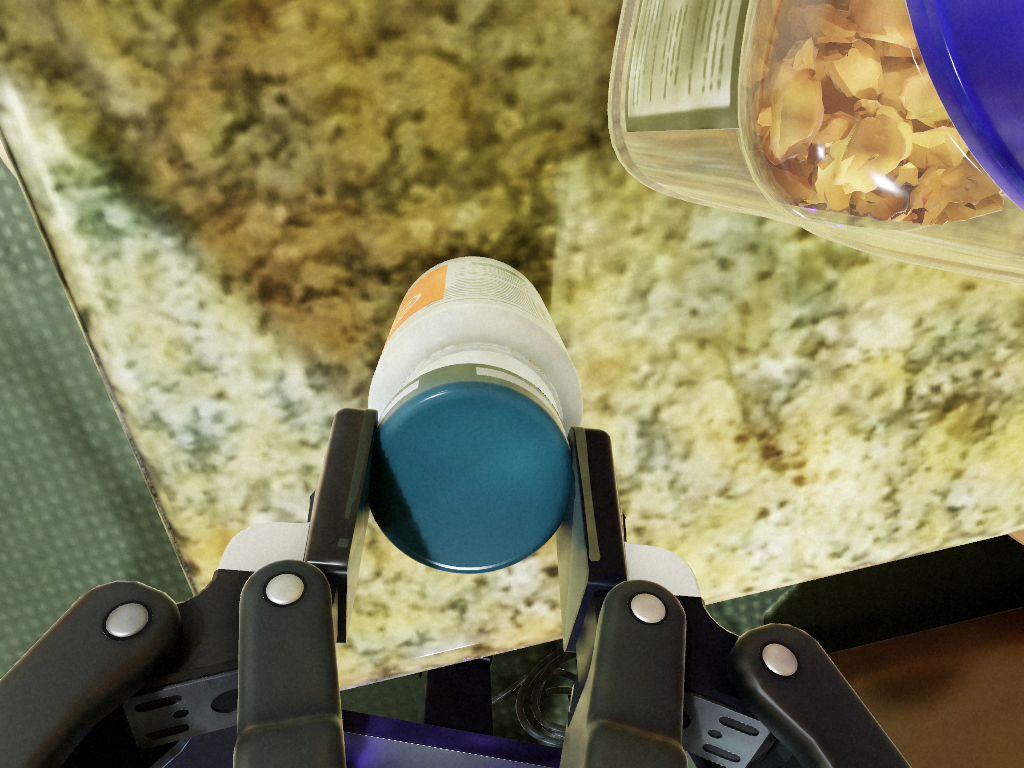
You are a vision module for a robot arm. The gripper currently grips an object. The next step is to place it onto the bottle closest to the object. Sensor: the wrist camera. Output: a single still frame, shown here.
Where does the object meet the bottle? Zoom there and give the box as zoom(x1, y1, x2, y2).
zoom(320, 230, 700, 610)
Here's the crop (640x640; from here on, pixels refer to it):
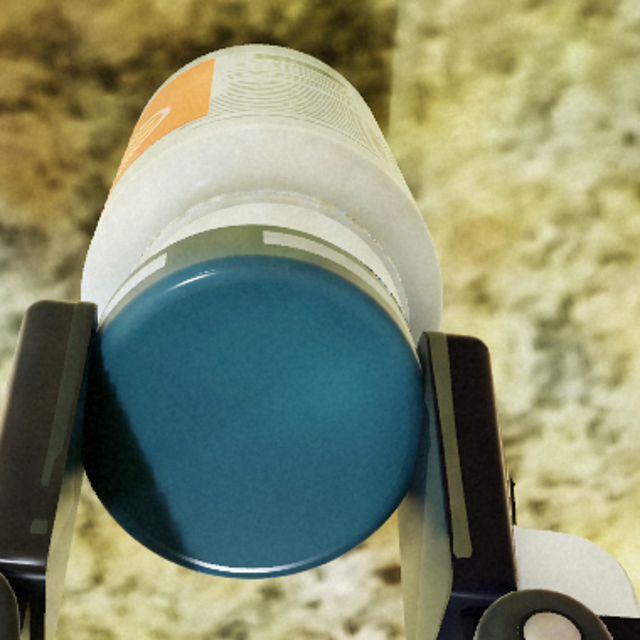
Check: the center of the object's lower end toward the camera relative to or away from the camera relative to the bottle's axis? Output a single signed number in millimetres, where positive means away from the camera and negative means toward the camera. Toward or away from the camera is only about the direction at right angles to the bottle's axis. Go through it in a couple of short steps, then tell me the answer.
Leading end at (252, 379), bottle at (266, 373)
Gap along the axis ≈ 2.7 mm
Pushed straight on, it lands at (252, 370)
Its miss has a component of 3.6 px toward the camera
Scale that way ≈ 7.66 px/mm
Offset = 3.6 / 7.66 = 0.5 mm
Answer: -0.5
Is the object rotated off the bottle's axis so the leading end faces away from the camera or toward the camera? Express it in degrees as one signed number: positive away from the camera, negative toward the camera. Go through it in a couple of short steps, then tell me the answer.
If it were straight, the object would be seen about 23° from end-on
It's seen about 23° from end-on
Its tail end leans 23 - 23 = 0°
Answer: 0
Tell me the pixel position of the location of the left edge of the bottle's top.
(114, 379)
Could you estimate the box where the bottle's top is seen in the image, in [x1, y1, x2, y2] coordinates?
[114, 229, 415, 507]
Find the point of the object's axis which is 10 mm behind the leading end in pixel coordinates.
(253, 415)
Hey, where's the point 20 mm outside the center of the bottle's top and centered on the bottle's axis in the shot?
(270, 447)
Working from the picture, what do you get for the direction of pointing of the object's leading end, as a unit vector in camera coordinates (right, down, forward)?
[-0.06, -0.31, 0.95]
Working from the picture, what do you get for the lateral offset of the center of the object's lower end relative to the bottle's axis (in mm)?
1.8 mm
